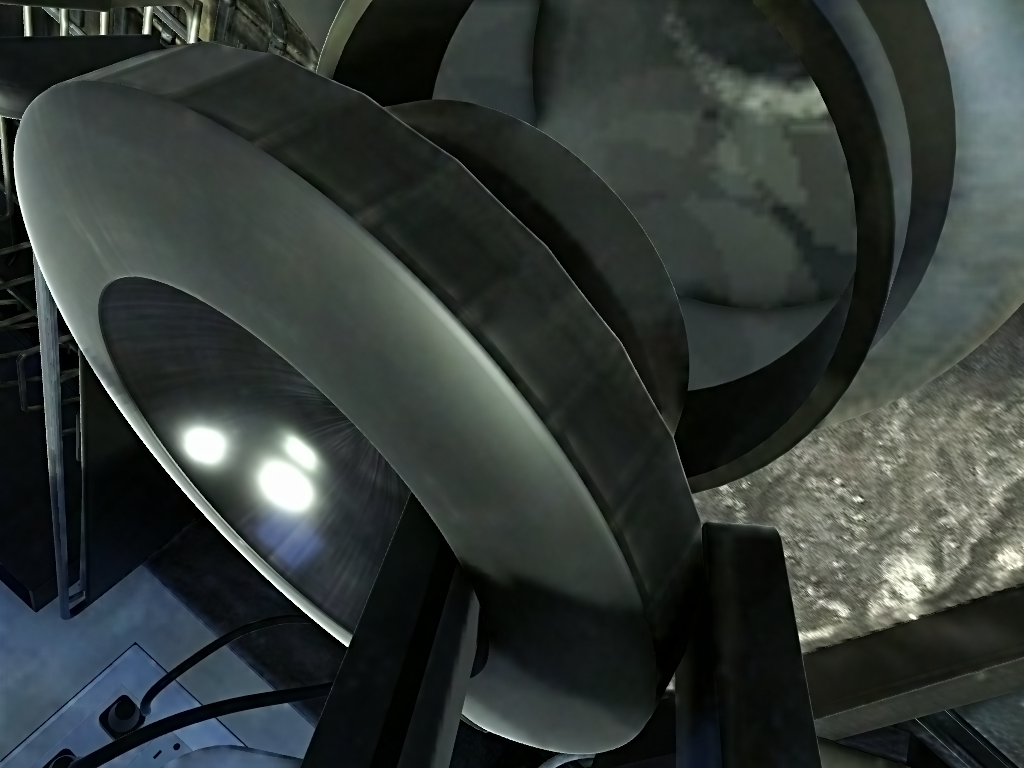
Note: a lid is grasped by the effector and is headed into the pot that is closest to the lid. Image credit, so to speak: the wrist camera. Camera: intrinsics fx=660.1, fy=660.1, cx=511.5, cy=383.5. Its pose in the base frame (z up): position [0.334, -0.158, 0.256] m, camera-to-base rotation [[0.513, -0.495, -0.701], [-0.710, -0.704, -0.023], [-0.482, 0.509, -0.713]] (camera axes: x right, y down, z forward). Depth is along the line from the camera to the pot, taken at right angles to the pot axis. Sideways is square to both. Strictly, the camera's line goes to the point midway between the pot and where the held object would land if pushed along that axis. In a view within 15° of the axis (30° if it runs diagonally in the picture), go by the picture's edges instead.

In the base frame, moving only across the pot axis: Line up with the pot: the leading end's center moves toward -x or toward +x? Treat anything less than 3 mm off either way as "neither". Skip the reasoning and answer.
+x
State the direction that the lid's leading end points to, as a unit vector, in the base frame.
[0.16, 0.00, -0.99]
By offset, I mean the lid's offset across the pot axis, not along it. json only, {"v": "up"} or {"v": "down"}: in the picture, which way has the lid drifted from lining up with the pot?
{"v": "down"}
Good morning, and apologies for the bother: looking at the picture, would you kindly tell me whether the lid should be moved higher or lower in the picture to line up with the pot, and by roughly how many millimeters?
Higher, by 1.6 mm
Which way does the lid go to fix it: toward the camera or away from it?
Toward the camera, 4.0 mm.
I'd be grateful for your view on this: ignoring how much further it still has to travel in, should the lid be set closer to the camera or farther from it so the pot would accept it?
closer
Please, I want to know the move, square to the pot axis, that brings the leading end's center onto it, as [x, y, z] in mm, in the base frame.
[4.1, 1.1, 0.0]
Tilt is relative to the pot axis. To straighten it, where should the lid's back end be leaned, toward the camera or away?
It should be leaned toward the camera.
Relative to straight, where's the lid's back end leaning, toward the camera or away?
It's leaning away from the camera.
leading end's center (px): [492, 314]
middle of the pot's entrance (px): [540, 260]
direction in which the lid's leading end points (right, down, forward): [0.56, -0.58, 0.59]
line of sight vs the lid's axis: 51°
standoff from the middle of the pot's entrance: 13.1 mm
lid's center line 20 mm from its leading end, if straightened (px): [416, 380]
